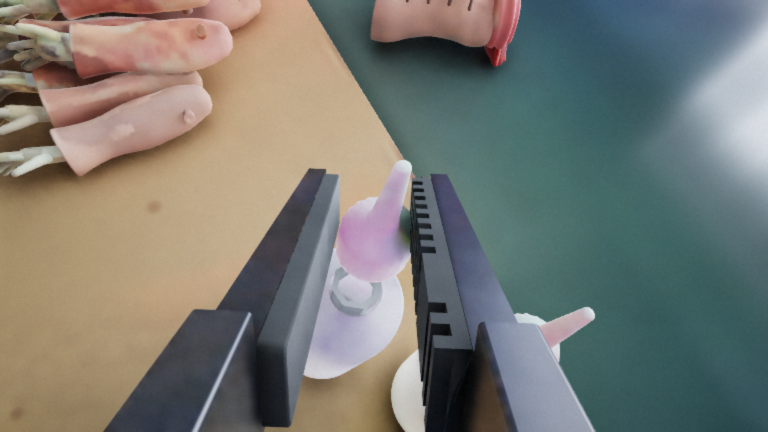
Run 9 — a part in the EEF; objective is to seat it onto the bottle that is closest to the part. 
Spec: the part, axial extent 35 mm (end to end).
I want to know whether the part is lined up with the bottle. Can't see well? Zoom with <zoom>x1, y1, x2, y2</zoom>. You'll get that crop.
<zoom>260, 80, 520, 340</zoom>
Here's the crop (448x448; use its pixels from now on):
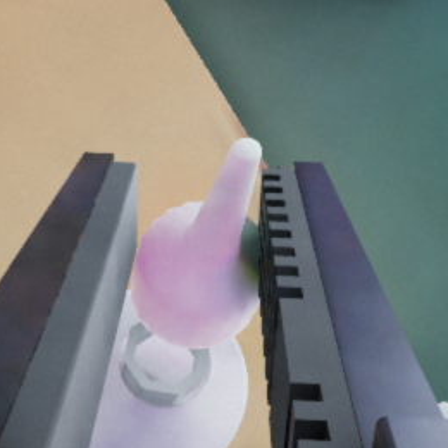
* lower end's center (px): (192, 290)
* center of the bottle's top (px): (166, 351)
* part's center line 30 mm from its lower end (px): (233, 173)
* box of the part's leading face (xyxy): [129, 233, 255, 351]
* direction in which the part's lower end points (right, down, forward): [-0.16, 0.44, 0.88]
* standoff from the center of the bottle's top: 15.2 mm
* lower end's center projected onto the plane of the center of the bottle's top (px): (180, 328)
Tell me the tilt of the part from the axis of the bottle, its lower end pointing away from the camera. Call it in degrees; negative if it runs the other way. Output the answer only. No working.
-1.0
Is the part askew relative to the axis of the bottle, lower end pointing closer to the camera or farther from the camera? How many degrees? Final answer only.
closer, 1.0°
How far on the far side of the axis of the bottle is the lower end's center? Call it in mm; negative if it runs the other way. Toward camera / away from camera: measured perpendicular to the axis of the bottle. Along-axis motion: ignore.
4.0
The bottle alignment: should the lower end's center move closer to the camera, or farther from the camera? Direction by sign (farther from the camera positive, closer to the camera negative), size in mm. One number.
-4.0
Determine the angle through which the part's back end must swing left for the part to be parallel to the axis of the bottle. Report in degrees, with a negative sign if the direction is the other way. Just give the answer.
0.4
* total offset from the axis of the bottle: 4.1 mm
